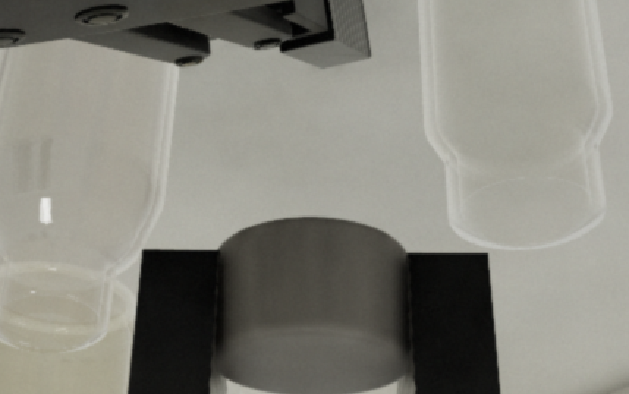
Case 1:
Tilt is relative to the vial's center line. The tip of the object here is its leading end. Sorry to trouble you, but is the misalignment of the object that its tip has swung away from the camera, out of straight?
No

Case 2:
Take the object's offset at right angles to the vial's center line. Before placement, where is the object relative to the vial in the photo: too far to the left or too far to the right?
It's too far to the left.
